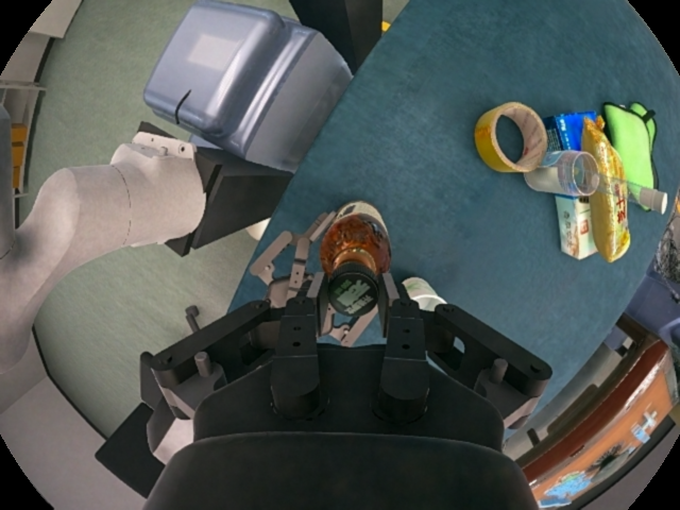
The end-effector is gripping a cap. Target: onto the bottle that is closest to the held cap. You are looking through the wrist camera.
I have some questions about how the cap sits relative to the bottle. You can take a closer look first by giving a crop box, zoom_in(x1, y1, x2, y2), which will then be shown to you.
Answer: zoom_in(290, 220, 400, 330)
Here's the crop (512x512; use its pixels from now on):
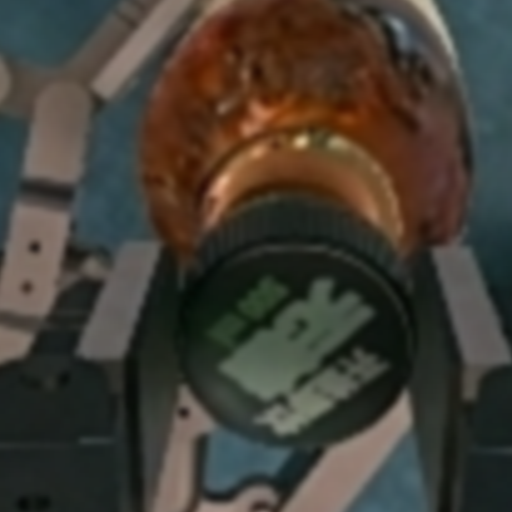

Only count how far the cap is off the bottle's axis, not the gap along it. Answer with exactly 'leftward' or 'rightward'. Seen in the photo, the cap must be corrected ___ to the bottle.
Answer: leftward

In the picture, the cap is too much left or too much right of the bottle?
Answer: Too much right

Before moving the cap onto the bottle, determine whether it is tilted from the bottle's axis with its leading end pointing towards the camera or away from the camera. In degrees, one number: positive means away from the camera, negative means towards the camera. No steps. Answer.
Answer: 0

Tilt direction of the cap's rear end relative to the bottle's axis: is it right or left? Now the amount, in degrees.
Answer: Right, 4 deg

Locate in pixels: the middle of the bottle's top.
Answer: (291, 260)

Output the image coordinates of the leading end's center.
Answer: (295, 298)

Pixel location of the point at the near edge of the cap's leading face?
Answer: (317, 194)

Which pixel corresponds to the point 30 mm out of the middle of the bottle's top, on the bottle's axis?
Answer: (271, 344)

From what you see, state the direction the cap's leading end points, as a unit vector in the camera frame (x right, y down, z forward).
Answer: [0.06, -0.29, 0.95]

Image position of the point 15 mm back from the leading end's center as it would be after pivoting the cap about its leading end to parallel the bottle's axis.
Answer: (285, 343)

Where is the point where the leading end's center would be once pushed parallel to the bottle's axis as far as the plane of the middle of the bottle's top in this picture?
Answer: (302, 261)

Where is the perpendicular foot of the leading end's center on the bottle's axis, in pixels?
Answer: (282, 296)
